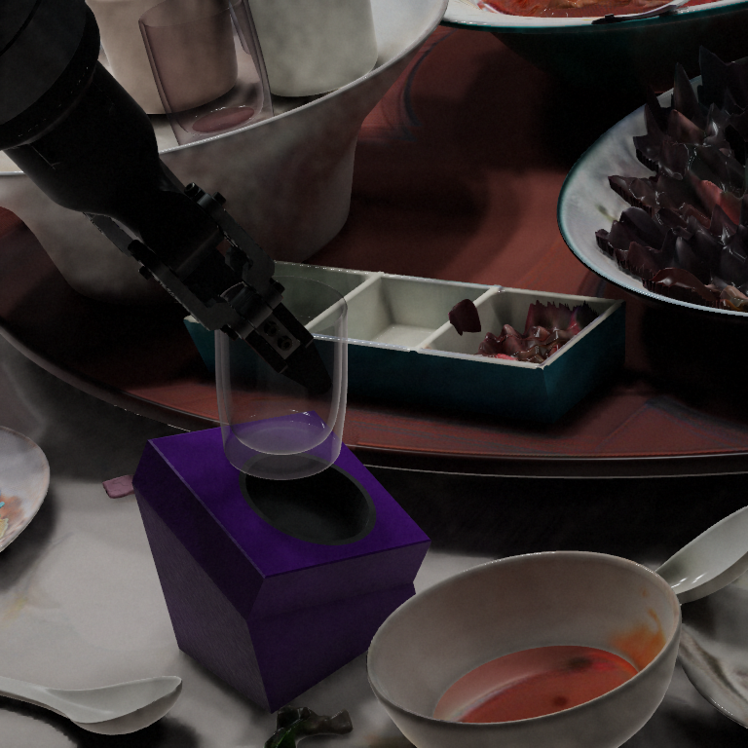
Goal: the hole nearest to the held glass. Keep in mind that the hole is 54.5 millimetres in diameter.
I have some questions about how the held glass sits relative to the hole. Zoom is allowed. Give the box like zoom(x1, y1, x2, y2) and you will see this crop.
zoom(80, 290, 400, 610)
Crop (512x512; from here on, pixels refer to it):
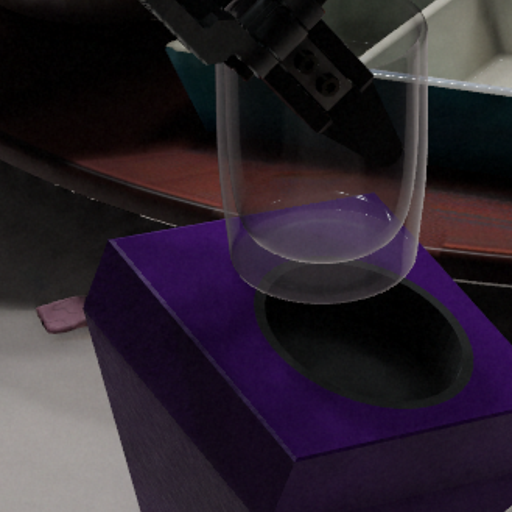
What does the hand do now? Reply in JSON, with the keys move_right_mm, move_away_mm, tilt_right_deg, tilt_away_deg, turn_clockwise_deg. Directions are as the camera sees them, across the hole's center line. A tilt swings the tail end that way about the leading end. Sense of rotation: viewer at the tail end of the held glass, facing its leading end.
{"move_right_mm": 17.3, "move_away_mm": -13.3, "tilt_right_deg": 19, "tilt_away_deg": -1, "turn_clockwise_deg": 0}
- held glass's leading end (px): [323, 256]
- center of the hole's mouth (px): [364, 331]
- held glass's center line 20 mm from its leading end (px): [322, 190]
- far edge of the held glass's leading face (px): [343, 209]
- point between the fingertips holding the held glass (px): [341, 112]
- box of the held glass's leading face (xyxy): [230, 208, 416, 306]
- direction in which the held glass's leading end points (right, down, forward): [-0.01, 0.86, 0.50]
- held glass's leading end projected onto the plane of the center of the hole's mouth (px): [314, 279]
